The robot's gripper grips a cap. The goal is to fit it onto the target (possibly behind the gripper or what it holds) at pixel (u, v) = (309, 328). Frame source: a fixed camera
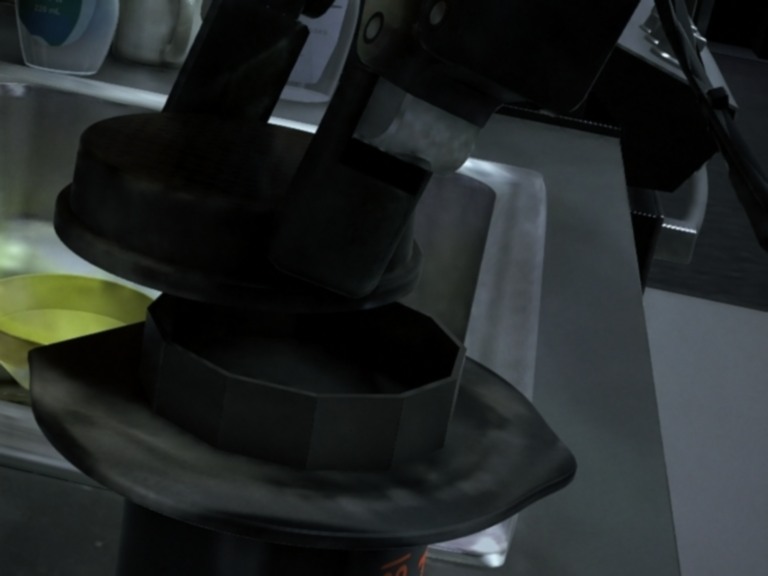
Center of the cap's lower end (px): (240, 245)
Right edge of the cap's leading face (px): (421, 274)
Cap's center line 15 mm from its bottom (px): (251, 174)
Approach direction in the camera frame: [-0.17, 0.93, 0.33]
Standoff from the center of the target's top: 10.2 mm
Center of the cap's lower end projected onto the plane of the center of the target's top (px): (233, 291)
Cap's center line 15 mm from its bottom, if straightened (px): (251, 174)
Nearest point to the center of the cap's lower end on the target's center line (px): (317, 280)
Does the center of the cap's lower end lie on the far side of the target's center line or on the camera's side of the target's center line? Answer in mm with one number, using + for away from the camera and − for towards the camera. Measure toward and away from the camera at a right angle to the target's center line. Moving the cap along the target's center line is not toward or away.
13.9
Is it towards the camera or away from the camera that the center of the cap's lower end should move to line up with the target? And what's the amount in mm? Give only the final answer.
Towards, 13.9 mm
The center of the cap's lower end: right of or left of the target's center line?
Left
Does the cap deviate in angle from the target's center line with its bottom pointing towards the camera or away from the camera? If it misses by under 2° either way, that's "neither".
neither
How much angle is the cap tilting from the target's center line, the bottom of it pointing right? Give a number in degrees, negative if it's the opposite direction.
0
